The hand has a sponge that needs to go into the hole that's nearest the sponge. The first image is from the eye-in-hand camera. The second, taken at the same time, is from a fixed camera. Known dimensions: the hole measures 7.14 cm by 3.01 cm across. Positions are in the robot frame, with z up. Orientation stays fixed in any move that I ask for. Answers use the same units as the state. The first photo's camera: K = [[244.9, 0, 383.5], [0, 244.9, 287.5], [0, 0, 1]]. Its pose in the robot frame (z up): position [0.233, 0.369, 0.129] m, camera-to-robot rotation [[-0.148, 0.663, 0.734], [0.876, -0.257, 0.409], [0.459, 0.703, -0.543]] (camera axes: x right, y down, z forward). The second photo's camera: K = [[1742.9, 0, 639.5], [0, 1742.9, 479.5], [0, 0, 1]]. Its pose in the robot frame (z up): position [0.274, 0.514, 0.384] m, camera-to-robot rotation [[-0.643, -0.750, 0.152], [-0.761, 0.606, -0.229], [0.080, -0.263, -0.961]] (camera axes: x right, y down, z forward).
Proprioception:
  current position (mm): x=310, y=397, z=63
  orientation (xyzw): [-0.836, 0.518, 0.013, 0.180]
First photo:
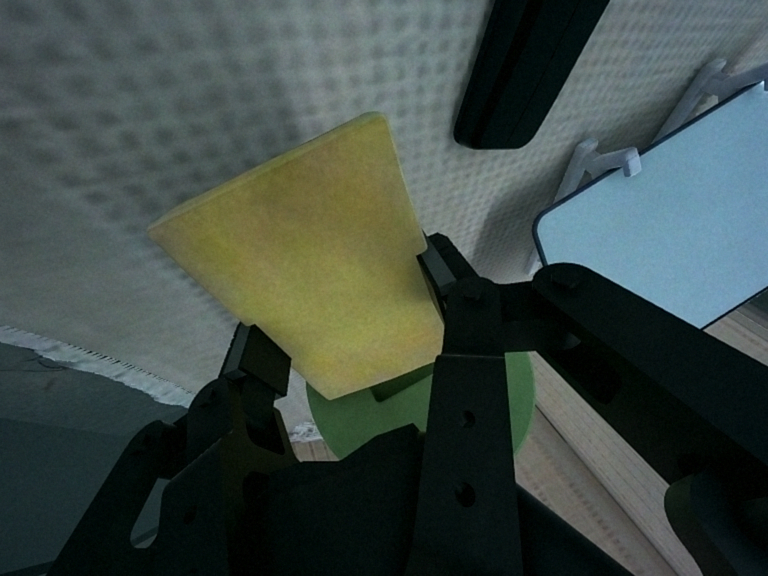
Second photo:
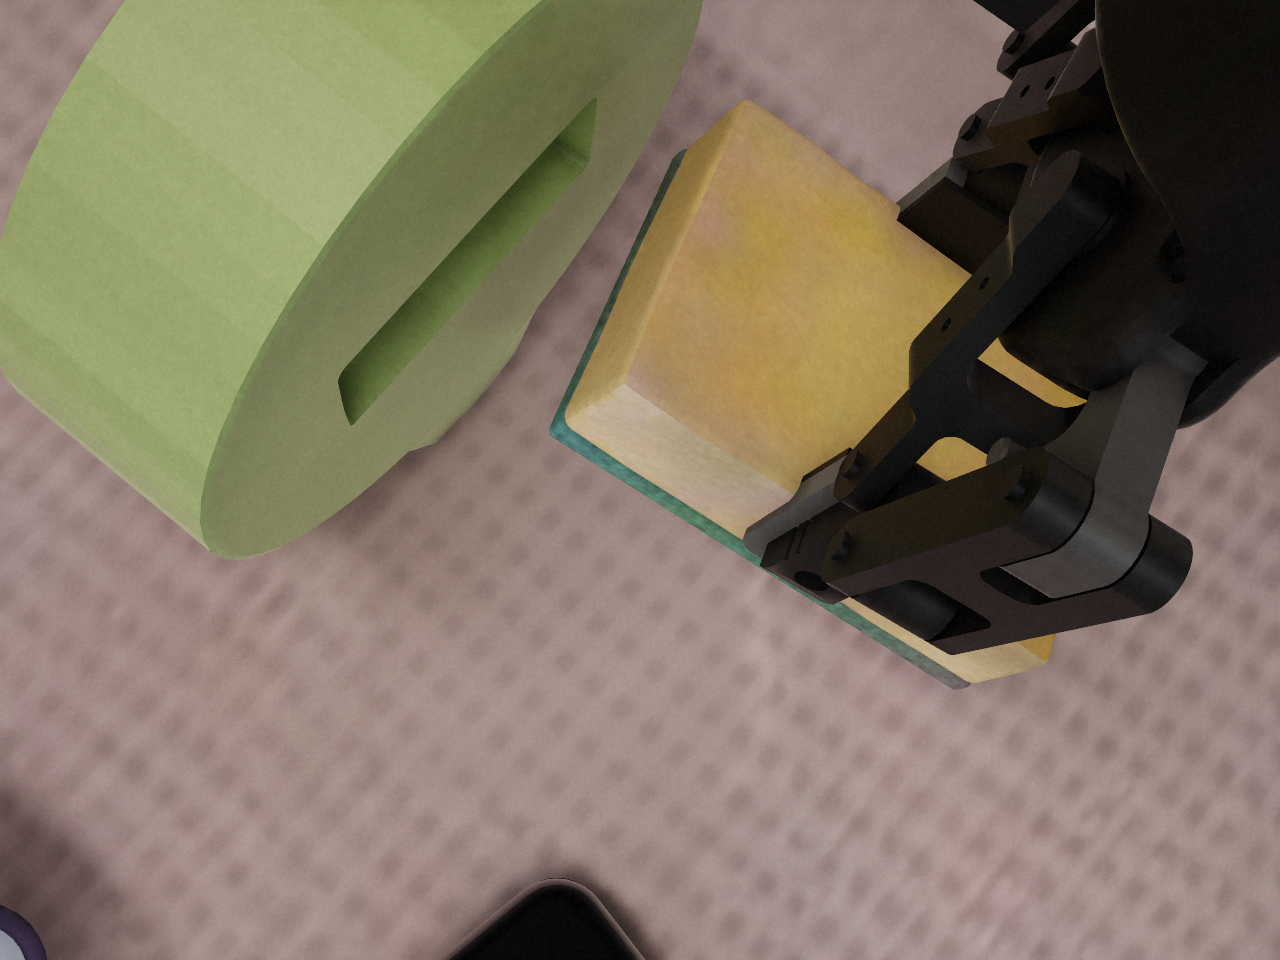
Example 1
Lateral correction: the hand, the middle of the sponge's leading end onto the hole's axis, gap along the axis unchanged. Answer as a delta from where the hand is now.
x=-4, y=21, z=-1
